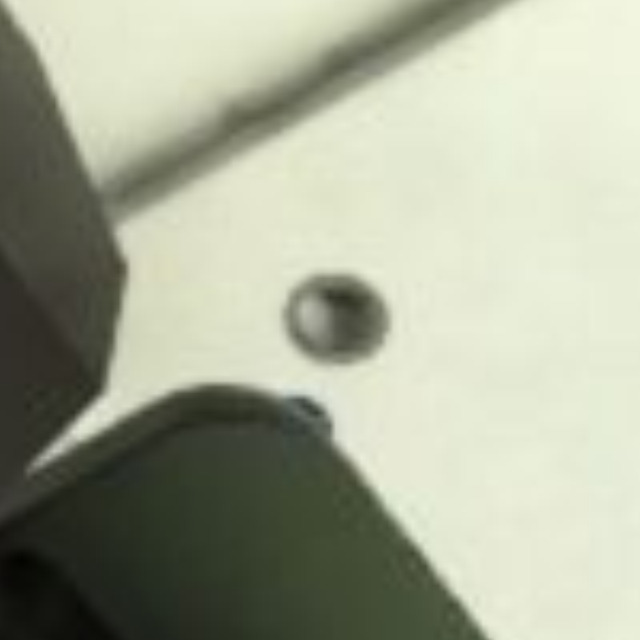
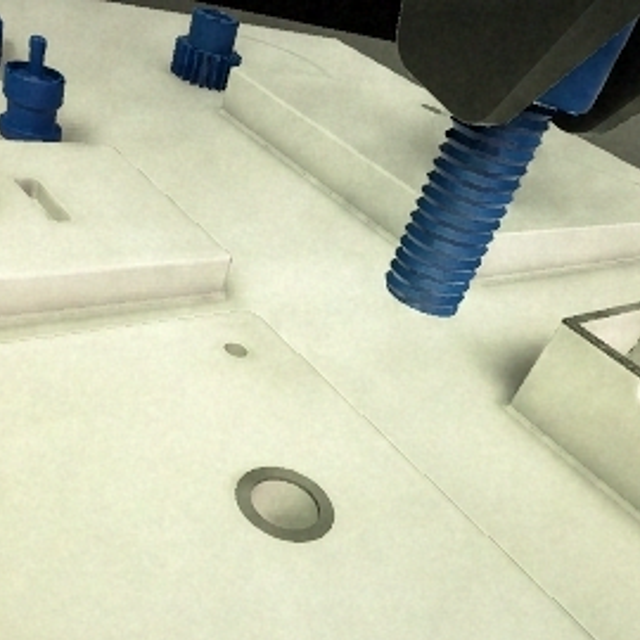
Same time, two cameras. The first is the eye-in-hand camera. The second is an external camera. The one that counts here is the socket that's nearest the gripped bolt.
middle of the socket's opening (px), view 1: [336, 319]
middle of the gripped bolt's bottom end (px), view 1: [293, 426]
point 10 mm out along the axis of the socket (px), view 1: [326, 364]
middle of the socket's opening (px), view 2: [285, 502]
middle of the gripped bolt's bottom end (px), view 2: [419, 295]
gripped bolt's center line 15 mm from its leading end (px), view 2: [487, 148]
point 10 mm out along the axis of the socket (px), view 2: [311, 442]
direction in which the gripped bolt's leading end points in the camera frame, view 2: [-0.28, 0.77, 0.58]
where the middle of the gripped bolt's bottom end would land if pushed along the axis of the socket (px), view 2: [321, 501]
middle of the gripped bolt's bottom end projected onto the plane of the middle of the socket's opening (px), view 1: [326, 284]

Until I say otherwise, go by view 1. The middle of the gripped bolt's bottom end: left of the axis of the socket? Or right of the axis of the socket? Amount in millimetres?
left, 2.0 mm

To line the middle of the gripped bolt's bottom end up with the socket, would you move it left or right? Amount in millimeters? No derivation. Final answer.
right, 2.0 mm

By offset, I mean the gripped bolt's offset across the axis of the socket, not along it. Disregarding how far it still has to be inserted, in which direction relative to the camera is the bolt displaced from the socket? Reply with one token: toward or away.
toward

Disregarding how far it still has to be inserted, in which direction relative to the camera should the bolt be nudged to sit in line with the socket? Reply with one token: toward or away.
away

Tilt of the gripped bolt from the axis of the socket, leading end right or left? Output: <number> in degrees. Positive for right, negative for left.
2
